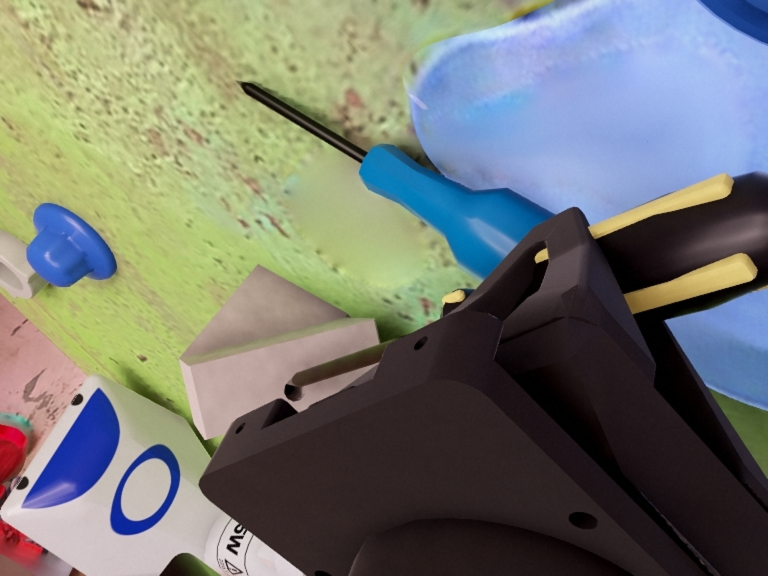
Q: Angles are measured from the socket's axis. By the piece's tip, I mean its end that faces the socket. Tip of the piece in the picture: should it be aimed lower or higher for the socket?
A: higher
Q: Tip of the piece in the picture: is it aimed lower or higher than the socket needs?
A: lower
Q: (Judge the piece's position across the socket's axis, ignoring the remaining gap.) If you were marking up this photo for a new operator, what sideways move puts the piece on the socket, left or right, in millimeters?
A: Right, 5 mm
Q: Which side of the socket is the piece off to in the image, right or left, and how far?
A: Left, 5 mm
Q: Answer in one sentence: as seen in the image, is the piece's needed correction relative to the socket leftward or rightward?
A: Its needed correction is rightward.
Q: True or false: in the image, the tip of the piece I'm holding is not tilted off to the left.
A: False
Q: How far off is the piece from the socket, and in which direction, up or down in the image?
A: 3 mm up
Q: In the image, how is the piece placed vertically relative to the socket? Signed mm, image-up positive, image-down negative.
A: +3 mm
